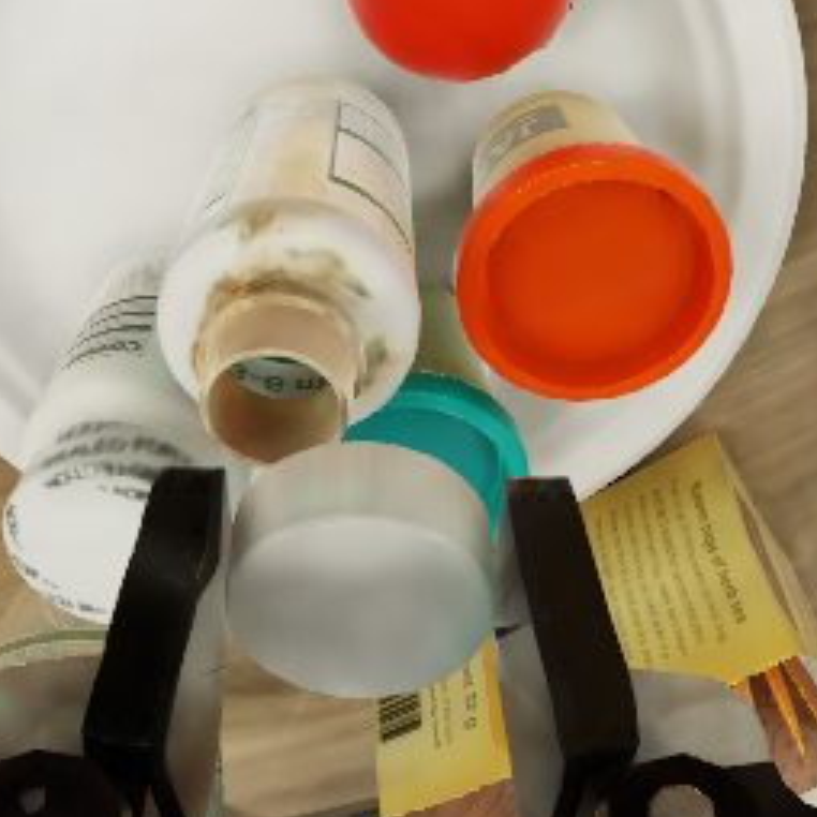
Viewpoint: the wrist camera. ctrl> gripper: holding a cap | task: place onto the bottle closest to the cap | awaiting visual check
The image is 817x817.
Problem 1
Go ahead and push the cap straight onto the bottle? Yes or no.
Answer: No. Move the cap 0.0123 m to the left and 0.0112 m away from the viewer. Then push it straight on.
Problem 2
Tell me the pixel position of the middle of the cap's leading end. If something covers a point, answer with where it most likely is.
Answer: [362, 540]
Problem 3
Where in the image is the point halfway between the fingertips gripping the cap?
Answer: [360, 531]
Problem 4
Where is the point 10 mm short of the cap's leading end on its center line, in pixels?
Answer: [359, 609]
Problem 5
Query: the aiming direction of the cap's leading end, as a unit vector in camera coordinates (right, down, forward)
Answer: [-0.02, -0.43, 0.90]
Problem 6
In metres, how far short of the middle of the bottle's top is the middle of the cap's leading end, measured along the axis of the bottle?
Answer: 0.0350 m
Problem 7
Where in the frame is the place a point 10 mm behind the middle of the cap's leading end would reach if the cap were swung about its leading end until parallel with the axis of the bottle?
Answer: [359, 611]
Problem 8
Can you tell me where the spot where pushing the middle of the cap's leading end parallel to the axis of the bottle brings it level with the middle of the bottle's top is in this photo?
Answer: [369, 357]
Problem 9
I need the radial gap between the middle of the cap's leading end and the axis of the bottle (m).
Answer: 0.0166 m
